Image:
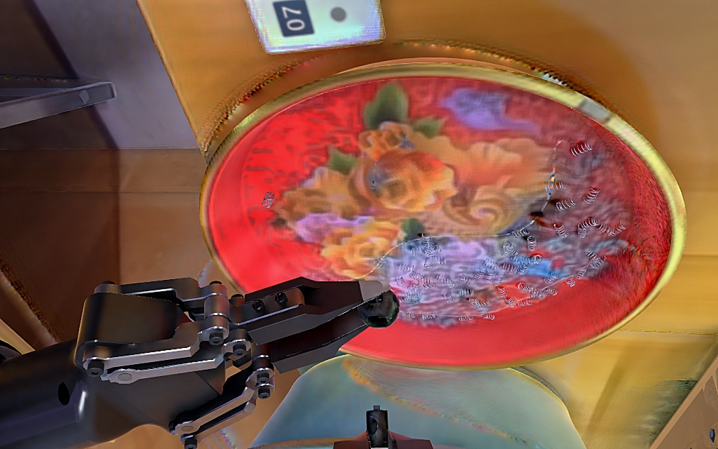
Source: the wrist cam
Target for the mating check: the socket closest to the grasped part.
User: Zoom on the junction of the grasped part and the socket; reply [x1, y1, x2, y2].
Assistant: [330, 249, 530, 449]
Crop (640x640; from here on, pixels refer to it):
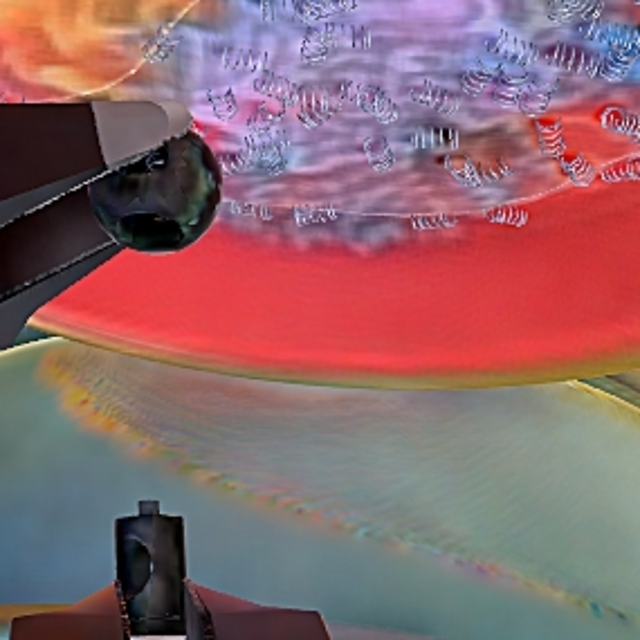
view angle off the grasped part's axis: 82°
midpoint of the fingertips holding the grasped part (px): (150, 596)
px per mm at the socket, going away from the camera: 3.8
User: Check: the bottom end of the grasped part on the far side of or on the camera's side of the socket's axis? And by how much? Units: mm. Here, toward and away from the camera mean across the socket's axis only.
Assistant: camera's side, 2.5 mm
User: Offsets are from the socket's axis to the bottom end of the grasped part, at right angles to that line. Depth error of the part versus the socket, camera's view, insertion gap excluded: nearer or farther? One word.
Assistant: nearer
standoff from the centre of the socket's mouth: 37.9 mm
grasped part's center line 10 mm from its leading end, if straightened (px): (139, 584)
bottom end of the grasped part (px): (148, 501)
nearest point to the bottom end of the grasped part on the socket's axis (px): (117, 505)
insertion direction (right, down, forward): [0.12, -0.76, 0.63]
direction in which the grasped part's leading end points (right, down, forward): [-0.03, -0.90, 0.43]
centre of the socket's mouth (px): (150, 231)
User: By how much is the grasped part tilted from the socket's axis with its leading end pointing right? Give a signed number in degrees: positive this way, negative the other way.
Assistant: -9
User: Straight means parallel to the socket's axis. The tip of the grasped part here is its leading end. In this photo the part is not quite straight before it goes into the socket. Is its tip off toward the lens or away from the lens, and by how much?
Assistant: Toward the lens, 14°
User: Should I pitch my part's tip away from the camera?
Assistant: Yes.
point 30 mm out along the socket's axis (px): (124, 443)
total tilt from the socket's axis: 17°
